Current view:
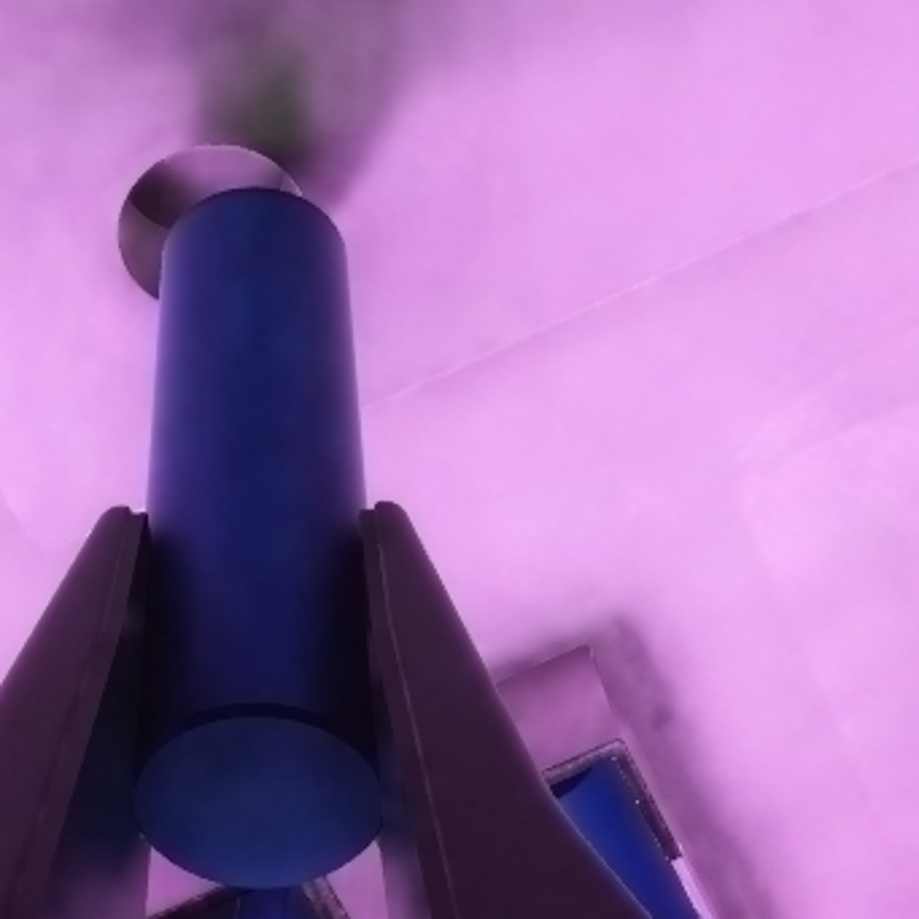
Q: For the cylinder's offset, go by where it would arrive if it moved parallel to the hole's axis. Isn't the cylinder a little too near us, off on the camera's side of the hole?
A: Yes
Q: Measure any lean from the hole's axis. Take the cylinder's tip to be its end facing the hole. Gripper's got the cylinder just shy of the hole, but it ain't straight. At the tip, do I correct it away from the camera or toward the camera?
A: Away
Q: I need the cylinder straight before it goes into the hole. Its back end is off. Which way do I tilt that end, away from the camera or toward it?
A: Toward the camera.
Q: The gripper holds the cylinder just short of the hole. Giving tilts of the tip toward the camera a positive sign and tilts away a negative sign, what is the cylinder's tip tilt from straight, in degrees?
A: +6°
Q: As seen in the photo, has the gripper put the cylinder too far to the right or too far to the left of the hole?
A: It has put it too far to the right.
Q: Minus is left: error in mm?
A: 3 mm
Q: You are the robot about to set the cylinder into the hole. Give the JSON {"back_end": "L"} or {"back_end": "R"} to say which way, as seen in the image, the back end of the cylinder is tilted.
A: {"back_end": "L"}
